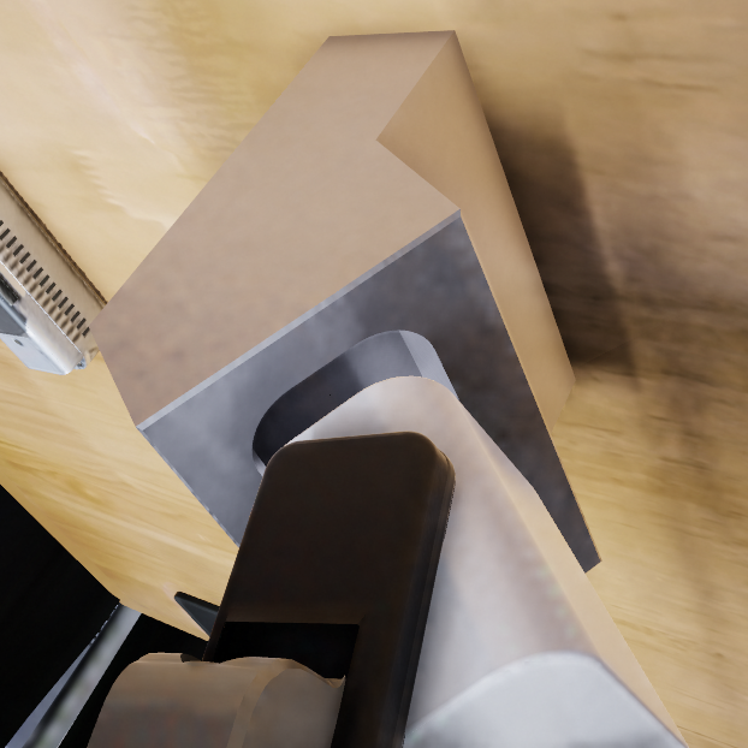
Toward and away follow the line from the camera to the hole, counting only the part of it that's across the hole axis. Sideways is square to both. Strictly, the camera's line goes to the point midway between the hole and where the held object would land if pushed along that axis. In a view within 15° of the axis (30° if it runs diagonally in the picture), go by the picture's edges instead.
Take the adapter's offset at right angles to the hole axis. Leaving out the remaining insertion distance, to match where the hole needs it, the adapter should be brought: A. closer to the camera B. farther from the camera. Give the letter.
B

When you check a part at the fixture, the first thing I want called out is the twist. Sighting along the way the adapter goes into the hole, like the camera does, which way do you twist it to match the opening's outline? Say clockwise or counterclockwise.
clockwise

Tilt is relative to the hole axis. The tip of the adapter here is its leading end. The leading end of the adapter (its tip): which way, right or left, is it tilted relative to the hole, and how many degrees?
Right, 9.6°
